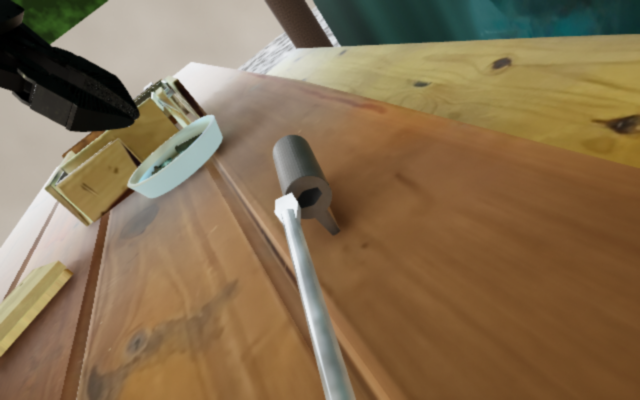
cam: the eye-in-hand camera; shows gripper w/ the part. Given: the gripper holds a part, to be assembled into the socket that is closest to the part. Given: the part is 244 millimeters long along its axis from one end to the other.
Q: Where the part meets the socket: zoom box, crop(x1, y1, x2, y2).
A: crop(230, 150, 350, 270)
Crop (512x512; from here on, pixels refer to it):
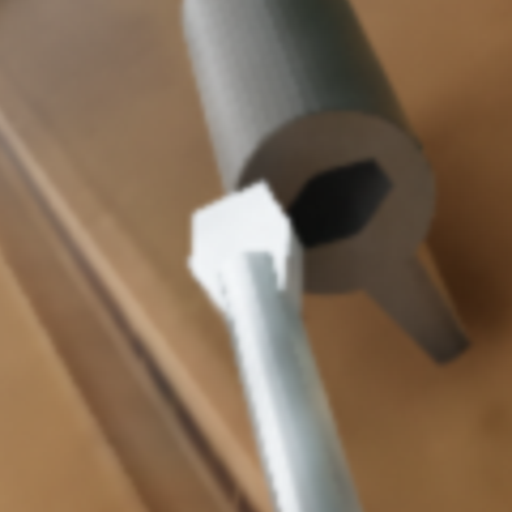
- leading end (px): (230, 201)
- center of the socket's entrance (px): (335, 205)
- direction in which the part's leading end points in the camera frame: [-0.19, -0.42, 0.89]
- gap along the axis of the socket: 2 mm
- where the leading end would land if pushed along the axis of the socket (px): (228, 194)
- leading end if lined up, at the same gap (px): (338, 212)
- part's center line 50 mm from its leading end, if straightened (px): (306, 495)
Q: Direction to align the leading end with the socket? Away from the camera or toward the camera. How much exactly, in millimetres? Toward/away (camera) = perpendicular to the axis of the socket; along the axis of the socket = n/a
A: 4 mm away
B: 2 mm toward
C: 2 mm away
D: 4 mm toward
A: A
